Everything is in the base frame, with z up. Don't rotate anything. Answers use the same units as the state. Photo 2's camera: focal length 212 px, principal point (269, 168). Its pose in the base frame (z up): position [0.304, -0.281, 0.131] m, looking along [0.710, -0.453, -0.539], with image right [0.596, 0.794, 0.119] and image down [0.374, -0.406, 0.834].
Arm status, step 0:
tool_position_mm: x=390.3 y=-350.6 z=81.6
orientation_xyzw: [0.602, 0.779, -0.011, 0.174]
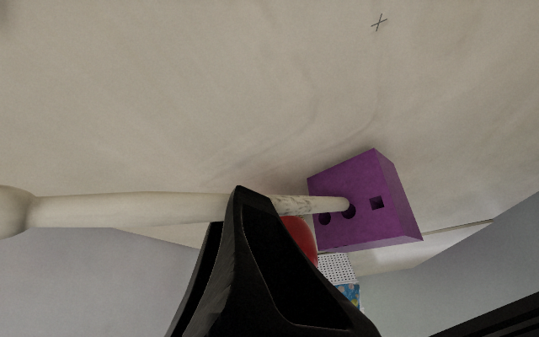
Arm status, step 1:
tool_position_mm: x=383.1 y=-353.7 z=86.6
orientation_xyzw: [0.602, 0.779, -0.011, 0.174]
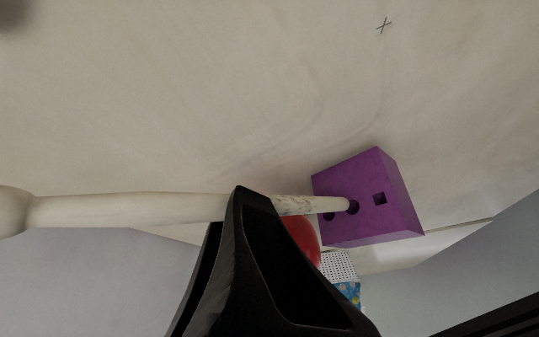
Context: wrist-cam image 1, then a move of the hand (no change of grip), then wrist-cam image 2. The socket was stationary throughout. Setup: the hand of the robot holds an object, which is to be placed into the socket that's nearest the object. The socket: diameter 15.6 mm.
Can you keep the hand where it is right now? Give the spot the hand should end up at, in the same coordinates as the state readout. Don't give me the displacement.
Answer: x=383.1 y=-353.7 z=86.6
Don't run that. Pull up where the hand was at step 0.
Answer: x=390.3 y=-350.6 z=81.6
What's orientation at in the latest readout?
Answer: [0.602, 0.779, -0.011, 0.174]
